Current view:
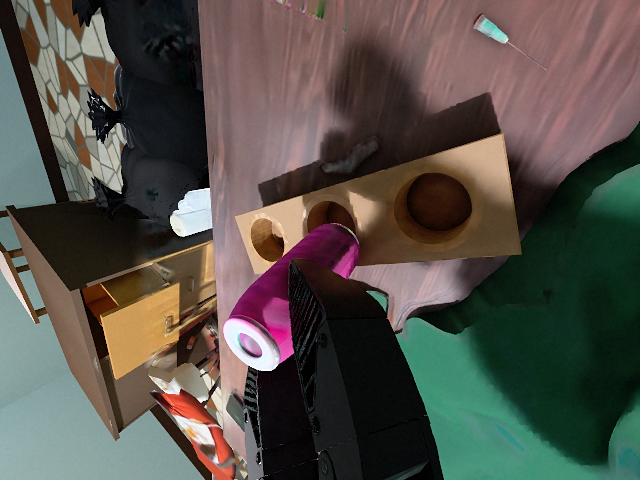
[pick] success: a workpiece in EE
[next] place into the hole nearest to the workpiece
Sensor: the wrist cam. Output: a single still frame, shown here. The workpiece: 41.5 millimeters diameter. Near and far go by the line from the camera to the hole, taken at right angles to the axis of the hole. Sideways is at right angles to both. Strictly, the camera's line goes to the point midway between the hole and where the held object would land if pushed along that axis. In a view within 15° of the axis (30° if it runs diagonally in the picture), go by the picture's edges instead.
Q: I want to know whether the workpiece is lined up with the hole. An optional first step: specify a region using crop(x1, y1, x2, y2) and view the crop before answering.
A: crop(160, 130, 400, 370)
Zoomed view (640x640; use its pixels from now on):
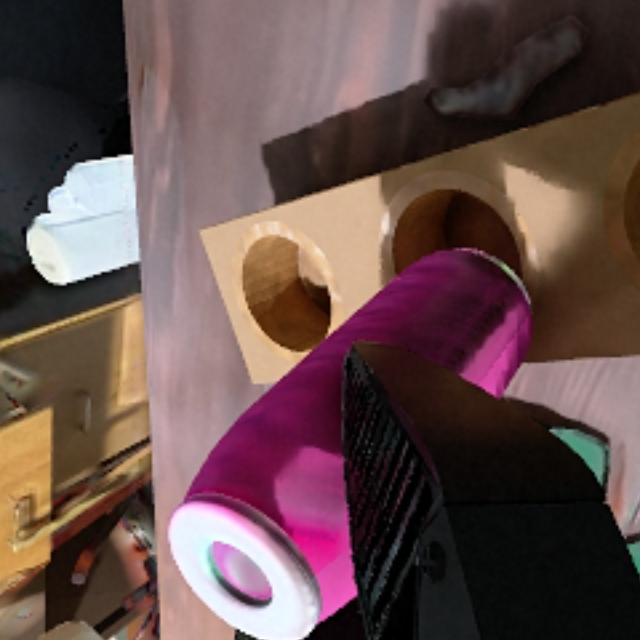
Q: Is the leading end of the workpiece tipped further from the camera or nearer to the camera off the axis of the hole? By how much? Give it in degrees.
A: 3° further
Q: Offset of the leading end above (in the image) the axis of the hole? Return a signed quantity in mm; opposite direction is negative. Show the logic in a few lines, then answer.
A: Leading end at [471, 306], hole at [453, 263]
Gap along the axis ≈ 3.5 mm
Pushed straight in, it lands at [477, 303]
Its miss has a component of 46.7 px toward the bottom of the picture
Scale that way ≈ 3.41 px/mm
Offset = 46.7 / 3.41 = 13.7 mm
=> -13.7
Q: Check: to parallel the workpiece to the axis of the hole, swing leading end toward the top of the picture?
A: No
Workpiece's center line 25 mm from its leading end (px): [435, 348]
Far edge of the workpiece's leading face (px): [428, 331]
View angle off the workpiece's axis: 35°
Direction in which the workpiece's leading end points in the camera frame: [0.43, -0.42, 0.80]
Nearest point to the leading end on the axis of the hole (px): [447, 266]
